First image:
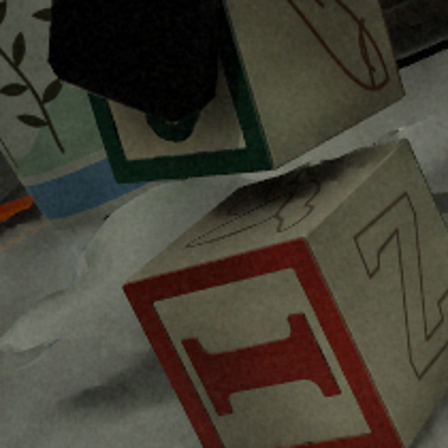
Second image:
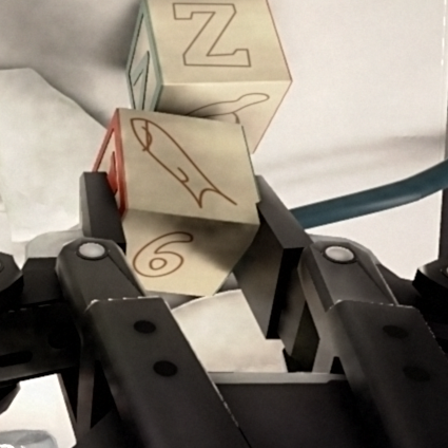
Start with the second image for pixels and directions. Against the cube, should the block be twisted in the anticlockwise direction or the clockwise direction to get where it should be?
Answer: anticlockwise
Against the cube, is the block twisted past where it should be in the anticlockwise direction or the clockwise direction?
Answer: clockwise
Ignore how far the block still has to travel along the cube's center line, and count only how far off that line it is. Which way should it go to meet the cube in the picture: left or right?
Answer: Right
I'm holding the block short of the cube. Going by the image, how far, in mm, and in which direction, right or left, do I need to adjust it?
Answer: 13.7 mm, right
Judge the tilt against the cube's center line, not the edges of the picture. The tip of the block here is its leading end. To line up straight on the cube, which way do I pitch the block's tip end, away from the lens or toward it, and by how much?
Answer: Toward the lens, 8.6°
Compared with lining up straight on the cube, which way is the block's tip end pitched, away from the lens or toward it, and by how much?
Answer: Away from the lens, 8.6°
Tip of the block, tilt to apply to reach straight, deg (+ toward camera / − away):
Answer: 8.6°
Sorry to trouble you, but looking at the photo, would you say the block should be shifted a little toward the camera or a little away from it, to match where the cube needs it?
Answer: toward
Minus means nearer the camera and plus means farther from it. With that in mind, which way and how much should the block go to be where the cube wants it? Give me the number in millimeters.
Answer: -0.9 mm
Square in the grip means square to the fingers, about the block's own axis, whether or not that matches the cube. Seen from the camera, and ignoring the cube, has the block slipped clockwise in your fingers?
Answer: Yes
